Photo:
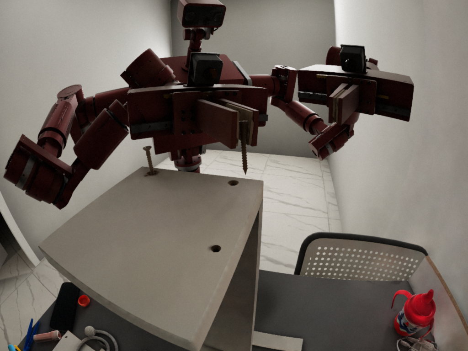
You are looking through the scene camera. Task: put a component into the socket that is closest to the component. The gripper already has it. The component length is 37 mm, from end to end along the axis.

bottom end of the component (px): [245, 175]
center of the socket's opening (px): [233, 182]
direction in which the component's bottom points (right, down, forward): [0.08, 0.93, 0.35]
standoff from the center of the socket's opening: 5 mm
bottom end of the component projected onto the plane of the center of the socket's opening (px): [245, 181]
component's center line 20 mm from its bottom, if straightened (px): [245, 147]
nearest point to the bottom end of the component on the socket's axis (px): [232, 176]

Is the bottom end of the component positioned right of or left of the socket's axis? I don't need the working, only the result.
right

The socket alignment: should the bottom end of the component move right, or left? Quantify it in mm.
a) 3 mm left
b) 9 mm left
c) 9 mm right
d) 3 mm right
b

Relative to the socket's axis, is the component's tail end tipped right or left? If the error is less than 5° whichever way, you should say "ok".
ok

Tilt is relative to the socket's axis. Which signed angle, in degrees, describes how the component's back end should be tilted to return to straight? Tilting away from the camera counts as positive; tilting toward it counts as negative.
-6°

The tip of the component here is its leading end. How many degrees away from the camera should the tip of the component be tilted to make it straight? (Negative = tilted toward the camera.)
6°

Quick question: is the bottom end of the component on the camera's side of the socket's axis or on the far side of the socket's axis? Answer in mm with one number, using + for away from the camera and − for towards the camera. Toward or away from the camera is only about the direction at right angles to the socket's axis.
+1
